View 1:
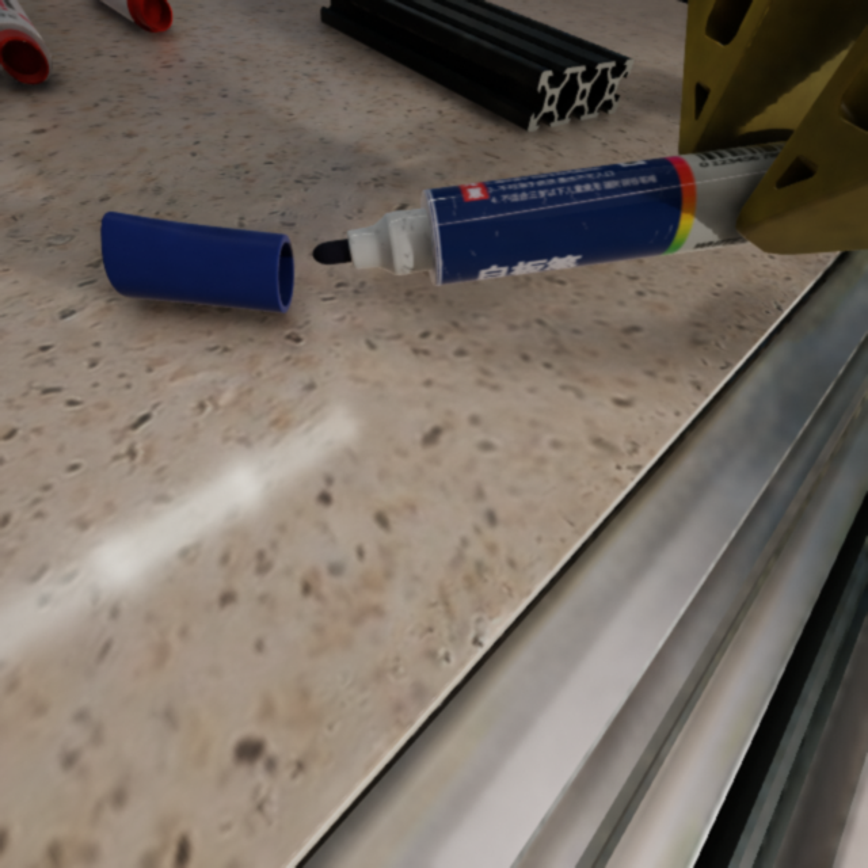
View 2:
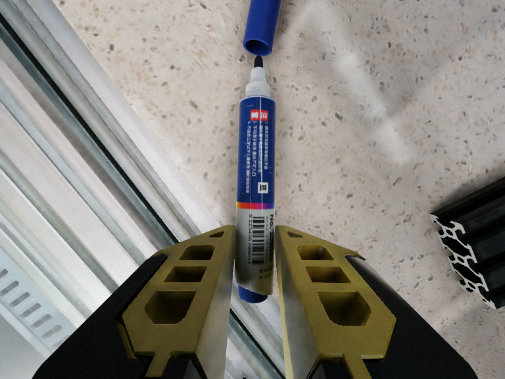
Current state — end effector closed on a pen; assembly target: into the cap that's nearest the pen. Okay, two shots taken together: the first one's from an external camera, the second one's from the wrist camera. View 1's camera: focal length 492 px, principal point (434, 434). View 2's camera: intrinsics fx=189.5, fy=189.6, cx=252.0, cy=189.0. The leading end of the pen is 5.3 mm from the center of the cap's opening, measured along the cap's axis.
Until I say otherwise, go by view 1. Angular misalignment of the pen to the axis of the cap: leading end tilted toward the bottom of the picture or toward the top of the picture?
Down

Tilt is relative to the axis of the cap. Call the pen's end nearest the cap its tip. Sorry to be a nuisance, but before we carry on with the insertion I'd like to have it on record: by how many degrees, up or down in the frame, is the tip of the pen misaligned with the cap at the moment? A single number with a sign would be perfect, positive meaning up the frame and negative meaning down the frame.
-13°

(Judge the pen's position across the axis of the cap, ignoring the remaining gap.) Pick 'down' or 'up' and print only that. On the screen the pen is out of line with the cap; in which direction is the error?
up

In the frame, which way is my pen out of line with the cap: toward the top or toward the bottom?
top

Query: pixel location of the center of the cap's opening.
(286, 274)

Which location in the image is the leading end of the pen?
(312, 255)

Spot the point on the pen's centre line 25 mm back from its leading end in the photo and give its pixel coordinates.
(434, 239)

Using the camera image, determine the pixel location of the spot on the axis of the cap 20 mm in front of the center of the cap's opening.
(383, 285)

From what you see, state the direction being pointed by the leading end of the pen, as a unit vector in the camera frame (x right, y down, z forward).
[-0.99, 0.16, -0.07]

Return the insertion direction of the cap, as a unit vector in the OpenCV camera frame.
[-0.99, -0.08, -0.08]

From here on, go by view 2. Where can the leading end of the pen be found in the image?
(258, 55)

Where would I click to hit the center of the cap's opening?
(257, 47)

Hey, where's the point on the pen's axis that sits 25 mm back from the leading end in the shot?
(257, 106)

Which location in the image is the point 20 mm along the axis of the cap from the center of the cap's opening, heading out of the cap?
(249, 88)

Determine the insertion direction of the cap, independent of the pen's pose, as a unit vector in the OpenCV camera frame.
[0.20, -0.97, -0.16]

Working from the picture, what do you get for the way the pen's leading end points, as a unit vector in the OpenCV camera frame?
[0.02, -1.00, 0.00]

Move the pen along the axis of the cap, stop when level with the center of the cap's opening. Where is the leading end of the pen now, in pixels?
(260, 44)

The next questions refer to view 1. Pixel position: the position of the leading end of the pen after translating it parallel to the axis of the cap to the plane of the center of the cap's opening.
(285, 252)

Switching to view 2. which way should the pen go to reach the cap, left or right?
left

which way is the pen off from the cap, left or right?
right
